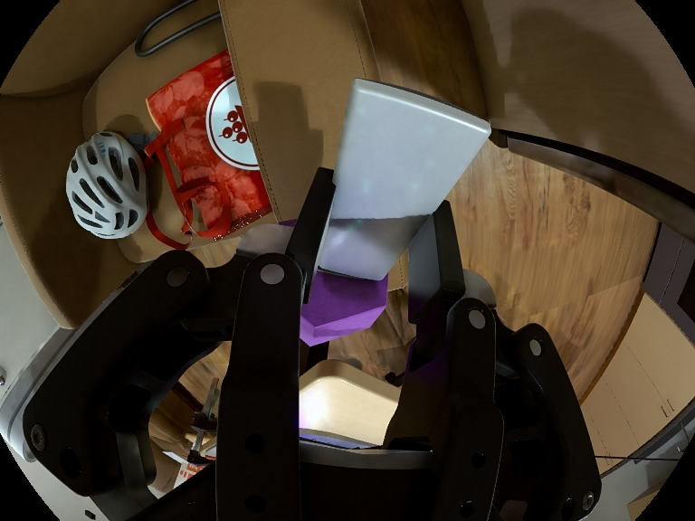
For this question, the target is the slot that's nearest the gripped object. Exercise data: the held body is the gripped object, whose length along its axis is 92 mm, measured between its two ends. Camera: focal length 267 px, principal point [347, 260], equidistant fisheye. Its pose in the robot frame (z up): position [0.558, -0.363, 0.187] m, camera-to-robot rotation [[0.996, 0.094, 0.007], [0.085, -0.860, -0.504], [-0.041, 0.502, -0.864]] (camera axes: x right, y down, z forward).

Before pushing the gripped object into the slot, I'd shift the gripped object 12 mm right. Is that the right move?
No. That move goes the wrong way. Swing the gripped object's rear end 9 degrees away from the camera, pivoting on its leading end. Move the gripped object 12 mm left. Then guide it straight in.
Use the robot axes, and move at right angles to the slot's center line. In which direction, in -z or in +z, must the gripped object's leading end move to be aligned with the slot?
-z
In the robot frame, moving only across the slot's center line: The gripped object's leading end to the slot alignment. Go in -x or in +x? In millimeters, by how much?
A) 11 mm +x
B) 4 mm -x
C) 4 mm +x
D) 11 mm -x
D
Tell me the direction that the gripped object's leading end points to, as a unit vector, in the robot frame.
[-0.12, -0.82, -0.56]
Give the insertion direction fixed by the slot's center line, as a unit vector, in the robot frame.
[-0.13, -0.90, -0.42]
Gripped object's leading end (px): [351, 269]
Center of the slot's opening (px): [328, 260]
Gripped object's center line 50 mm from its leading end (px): [378, 209]
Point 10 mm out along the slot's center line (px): [331, 248]
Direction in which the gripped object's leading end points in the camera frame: [-0.16, 0.41, 0.90]
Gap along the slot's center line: 1 mm
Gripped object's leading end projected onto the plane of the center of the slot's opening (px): [350, 270]
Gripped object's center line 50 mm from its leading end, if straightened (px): [381, 192]
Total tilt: 9 degrees
